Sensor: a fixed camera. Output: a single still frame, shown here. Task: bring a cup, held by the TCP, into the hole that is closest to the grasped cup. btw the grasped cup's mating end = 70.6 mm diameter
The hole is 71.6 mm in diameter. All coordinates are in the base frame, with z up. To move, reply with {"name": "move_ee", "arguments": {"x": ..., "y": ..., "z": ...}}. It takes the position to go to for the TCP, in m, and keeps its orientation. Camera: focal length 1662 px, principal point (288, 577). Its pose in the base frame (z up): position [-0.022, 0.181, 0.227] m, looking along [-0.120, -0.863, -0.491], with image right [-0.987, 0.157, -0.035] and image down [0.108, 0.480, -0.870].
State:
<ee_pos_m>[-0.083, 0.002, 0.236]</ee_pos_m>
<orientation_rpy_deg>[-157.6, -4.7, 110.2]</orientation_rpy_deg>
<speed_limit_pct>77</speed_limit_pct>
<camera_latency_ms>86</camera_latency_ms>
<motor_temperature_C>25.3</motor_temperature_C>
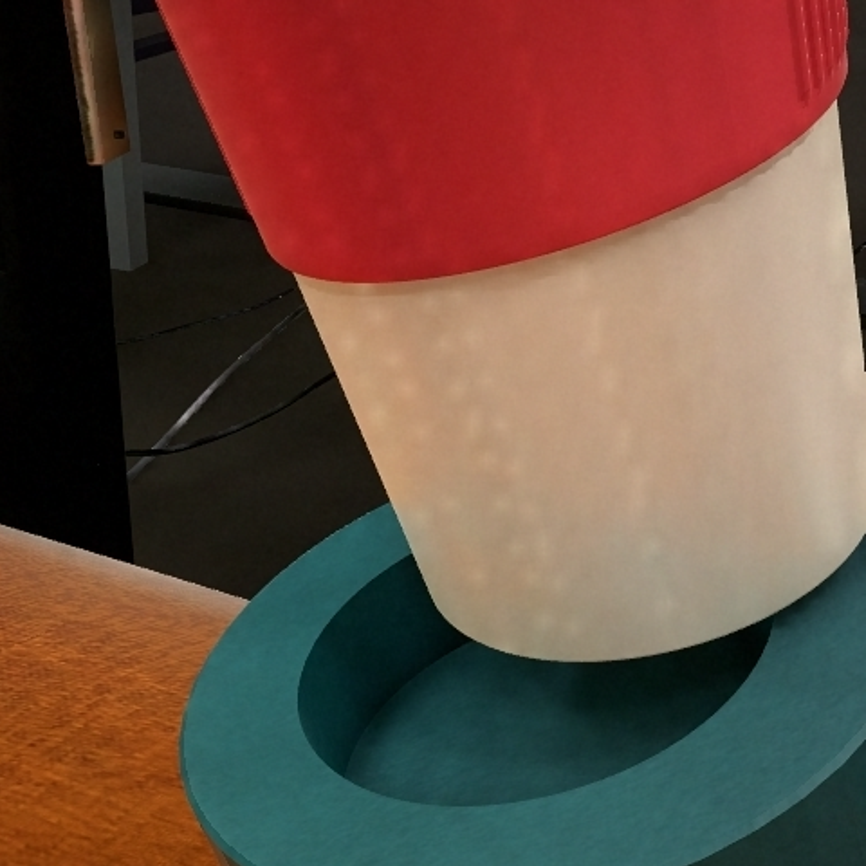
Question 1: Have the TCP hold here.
{"name": "move_ee", "arguments": {"x": -0.083, "y": 0.002, "z": 0.236}}
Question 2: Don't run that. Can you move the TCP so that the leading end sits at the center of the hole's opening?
{"name": "move_ee", "arguments": {"x": -0.061, "y": 0.014, "z": 0.226}}
